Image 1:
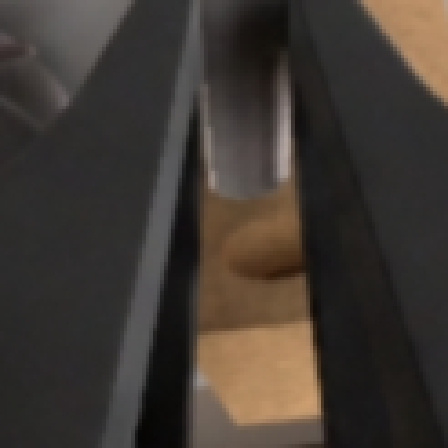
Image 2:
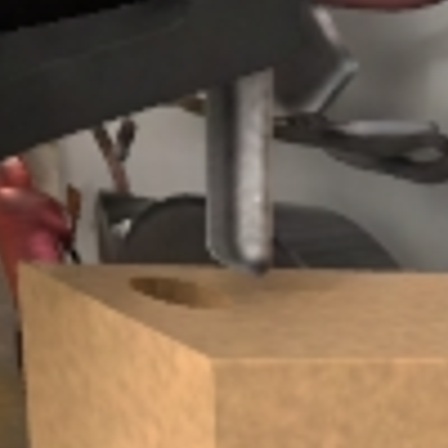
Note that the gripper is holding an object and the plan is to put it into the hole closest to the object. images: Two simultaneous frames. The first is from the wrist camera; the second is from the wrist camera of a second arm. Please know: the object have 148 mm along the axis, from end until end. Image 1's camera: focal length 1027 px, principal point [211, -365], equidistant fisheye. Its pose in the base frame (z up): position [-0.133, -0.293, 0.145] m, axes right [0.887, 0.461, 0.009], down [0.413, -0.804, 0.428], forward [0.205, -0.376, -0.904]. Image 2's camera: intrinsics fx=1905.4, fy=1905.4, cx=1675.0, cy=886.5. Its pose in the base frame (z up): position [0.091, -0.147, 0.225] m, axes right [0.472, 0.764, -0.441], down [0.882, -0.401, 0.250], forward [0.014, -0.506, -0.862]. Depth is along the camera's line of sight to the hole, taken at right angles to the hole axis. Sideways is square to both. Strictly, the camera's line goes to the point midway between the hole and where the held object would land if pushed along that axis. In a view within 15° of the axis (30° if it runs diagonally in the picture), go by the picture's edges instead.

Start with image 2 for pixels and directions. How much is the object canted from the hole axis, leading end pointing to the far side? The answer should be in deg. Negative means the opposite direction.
12.4
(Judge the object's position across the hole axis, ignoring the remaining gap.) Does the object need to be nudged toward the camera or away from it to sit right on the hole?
Toward it
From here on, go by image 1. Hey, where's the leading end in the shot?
[246, 186]
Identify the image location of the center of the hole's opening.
[277, 247]
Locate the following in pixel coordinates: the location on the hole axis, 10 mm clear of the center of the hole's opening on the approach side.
[261, 209]
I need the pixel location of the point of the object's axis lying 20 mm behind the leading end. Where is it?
[243, 107]
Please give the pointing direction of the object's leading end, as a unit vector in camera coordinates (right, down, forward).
[0.04, 0.86, 0.51]
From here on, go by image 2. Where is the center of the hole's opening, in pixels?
[180, 292]
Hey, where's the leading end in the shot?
[238, 267]
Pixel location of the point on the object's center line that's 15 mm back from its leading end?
[238, 162]
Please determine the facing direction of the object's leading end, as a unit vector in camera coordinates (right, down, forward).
[-0.39, 0.76, 0.52]
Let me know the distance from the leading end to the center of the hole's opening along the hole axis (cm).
0.27
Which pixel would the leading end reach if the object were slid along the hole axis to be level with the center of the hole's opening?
[239, 287]
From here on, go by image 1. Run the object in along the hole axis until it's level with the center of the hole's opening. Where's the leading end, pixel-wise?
[250, 196]
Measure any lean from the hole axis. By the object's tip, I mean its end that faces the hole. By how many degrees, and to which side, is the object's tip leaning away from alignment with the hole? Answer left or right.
9.6 degrees, left
